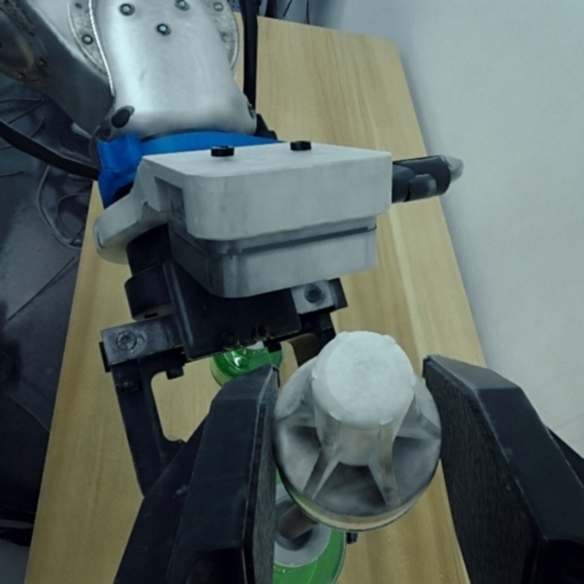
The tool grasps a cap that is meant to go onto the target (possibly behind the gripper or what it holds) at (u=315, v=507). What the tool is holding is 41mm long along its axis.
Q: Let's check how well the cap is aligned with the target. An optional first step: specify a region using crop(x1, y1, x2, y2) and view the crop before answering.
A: crop(230, 270, 490, 530)
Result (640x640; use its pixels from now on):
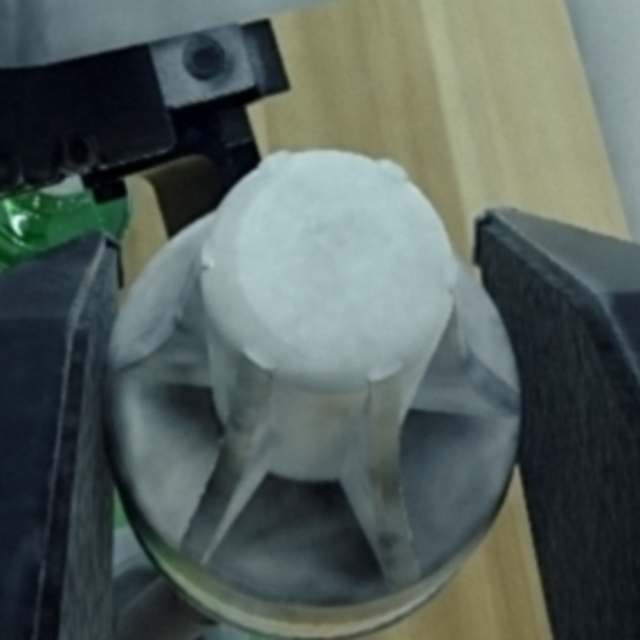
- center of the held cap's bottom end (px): (300, 439)
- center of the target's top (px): (209, 584)
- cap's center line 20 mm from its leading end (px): (311, 371)
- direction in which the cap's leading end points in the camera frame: [0.07, 0.47, 0.88]
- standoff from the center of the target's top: 34.3 mm
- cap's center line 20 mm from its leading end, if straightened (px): (398, 353)
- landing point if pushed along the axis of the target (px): (192, 533)
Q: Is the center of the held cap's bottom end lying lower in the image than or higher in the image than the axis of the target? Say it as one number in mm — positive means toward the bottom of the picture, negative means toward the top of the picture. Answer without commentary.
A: -4.6
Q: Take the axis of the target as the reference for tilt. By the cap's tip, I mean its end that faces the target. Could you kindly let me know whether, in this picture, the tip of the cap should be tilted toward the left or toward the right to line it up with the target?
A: The tip should be tilted toward the left.
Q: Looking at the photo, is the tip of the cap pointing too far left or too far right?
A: It's pointing too far right.
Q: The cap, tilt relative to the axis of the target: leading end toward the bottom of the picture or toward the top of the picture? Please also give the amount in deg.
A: 4° up
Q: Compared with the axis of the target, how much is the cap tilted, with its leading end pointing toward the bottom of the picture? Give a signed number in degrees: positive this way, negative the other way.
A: -4
